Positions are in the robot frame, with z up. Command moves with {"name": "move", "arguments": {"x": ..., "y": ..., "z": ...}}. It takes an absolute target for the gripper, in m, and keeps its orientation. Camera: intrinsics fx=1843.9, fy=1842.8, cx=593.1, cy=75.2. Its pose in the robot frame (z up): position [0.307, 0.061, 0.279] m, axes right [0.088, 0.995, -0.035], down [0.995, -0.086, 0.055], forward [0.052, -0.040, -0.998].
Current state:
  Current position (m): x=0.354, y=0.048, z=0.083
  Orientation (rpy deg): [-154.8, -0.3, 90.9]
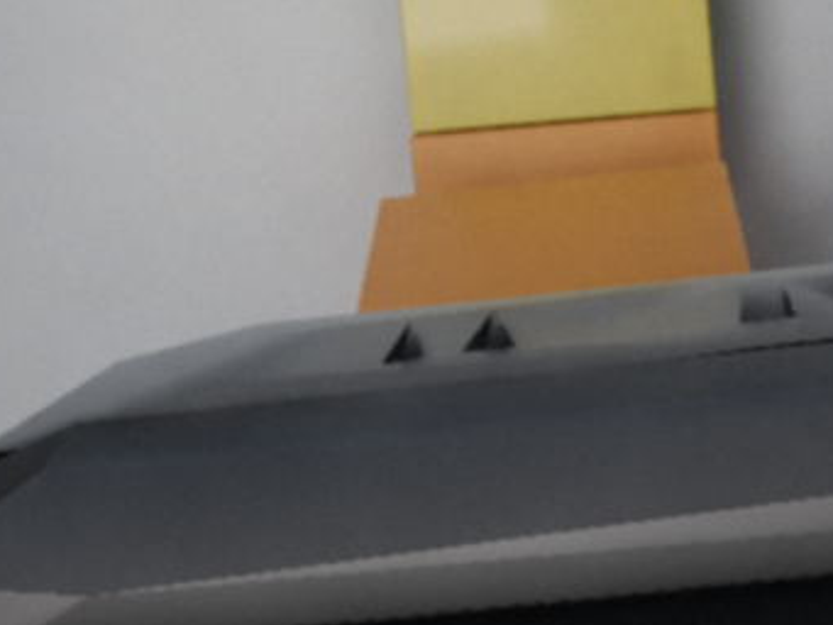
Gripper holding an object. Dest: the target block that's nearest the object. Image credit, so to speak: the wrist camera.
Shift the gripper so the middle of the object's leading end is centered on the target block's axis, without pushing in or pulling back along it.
{"name": "move", "arguments": {"x": 0.351, "y": 0.048, "z": 0.083}}
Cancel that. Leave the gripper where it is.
{"name": "move", "arguments": {"x": 0.354, "y": 0.048, "z": 0.083}}
